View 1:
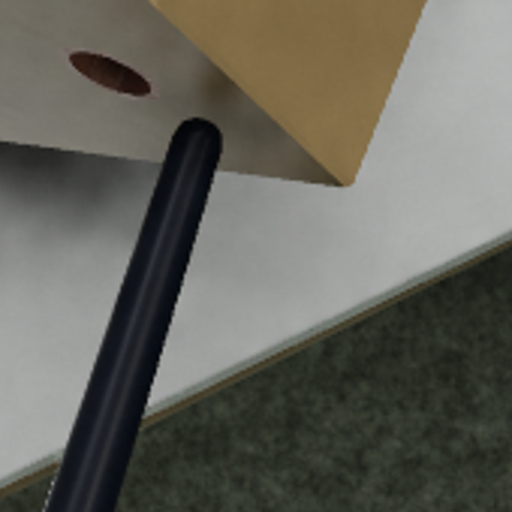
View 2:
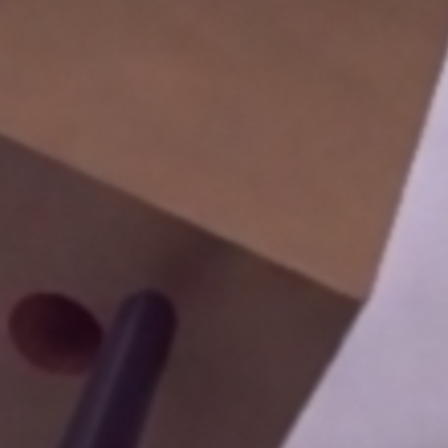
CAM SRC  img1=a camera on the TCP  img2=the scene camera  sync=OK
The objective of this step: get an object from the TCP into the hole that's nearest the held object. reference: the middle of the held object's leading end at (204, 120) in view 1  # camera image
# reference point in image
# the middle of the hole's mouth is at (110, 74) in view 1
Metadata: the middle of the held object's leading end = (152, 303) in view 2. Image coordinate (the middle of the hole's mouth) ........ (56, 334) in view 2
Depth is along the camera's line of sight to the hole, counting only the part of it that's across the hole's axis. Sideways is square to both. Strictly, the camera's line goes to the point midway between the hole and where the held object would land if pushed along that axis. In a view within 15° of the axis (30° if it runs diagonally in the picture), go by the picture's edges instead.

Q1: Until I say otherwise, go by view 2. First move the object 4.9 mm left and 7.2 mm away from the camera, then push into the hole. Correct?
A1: Not yet. Tilt the object's back end 3.9° left and 2.6° away from the camera, pivoting on its leading end. Then make that move, and push it straight in.
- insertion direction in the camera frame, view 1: [0.38, -0.92, 0.12]
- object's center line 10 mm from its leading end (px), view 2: (120, 391)
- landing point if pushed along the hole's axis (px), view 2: (155, 296)
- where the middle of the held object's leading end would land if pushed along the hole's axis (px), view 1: (207, 111)
